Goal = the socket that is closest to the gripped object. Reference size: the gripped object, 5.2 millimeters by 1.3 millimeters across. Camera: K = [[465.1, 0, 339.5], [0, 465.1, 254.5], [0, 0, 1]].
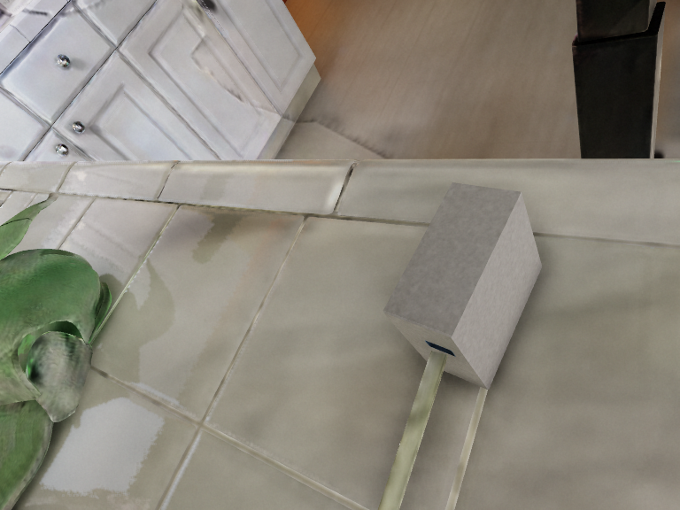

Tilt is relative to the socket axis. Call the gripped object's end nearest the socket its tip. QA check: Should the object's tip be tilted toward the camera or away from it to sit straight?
The tip should be tilted 6° toward the camera.
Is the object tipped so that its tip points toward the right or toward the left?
Its tip points toward the left.
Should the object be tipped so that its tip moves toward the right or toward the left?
Its tip should move toward the right.
